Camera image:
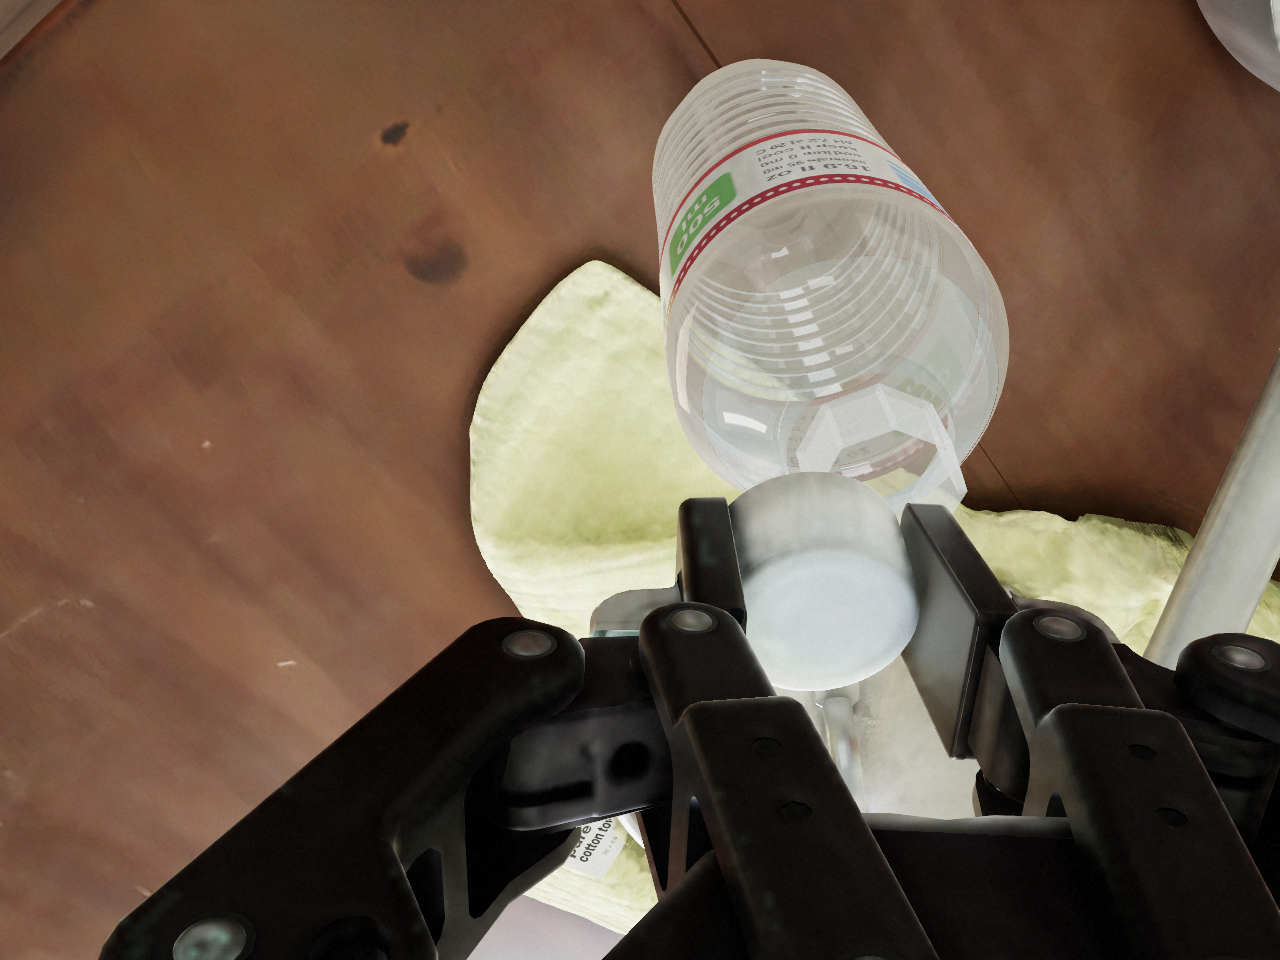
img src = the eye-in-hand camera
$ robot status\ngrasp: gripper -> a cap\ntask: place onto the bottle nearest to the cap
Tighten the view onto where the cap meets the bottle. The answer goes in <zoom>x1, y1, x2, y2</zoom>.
<zoom>430, 220, 1010, 800</zoom>
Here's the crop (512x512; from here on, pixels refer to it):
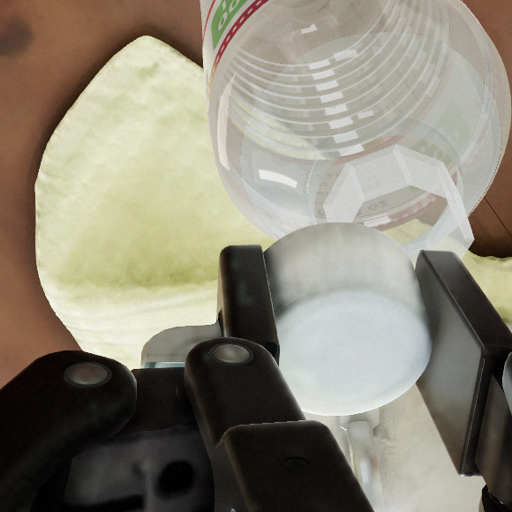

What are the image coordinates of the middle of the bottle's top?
(404, 239)

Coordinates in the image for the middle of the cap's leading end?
(329, 290)

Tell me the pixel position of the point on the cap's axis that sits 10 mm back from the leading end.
(337, 328)

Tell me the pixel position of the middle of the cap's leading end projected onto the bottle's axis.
(408, 251)

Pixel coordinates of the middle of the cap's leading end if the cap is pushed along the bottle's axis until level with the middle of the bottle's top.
(326, 278)

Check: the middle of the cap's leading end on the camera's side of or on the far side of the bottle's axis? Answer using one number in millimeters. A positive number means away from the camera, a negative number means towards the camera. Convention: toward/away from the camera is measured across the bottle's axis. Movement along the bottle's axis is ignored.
3.1

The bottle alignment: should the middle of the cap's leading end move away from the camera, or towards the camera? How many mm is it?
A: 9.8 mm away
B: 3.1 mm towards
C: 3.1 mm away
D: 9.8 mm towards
B

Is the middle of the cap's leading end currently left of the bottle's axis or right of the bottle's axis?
left

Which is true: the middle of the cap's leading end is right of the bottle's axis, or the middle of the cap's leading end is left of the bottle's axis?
left

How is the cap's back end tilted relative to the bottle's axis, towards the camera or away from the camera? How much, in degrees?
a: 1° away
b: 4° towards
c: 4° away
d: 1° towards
c

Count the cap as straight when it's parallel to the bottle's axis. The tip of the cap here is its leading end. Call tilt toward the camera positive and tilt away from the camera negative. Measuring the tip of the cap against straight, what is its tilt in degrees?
+4°

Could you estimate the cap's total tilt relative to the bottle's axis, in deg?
5
